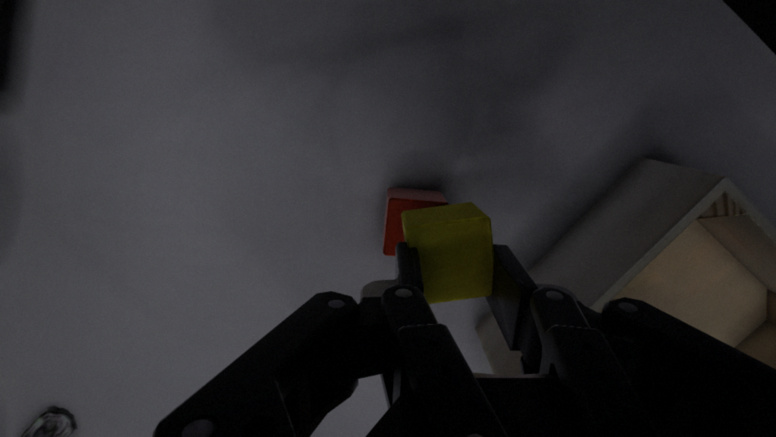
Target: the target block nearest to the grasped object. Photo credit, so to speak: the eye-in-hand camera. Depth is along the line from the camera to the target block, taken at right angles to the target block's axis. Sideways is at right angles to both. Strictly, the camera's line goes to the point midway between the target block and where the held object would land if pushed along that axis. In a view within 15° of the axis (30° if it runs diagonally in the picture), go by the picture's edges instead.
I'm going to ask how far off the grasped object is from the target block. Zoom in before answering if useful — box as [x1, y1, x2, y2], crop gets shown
[340, 140, 520, 320]
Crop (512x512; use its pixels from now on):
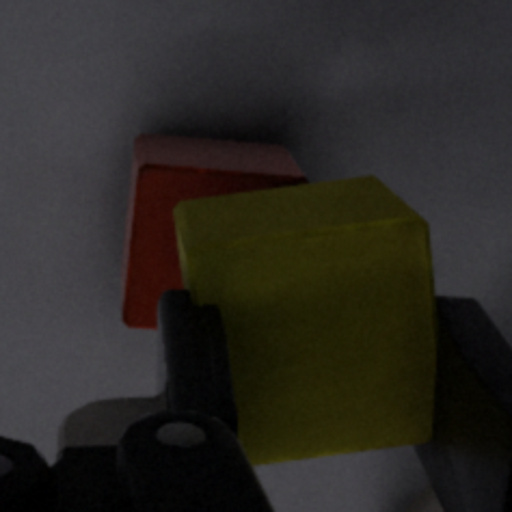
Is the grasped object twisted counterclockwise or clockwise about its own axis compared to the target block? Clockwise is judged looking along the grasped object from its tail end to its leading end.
Counterclockwise
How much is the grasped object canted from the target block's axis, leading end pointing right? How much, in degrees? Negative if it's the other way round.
-1
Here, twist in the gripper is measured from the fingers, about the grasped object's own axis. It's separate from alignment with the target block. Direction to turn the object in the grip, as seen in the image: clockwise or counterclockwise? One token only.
clockwise
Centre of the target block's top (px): (215, 254)
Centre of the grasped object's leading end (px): (287, 286)
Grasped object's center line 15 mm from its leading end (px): (303, 317)
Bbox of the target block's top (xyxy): [120, 162, 312, 342]
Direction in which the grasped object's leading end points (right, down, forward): [-0.03, -0.23, 0.97]
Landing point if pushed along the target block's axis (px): (262, 230)
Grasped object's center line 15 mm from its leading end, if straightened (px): (302, 320)
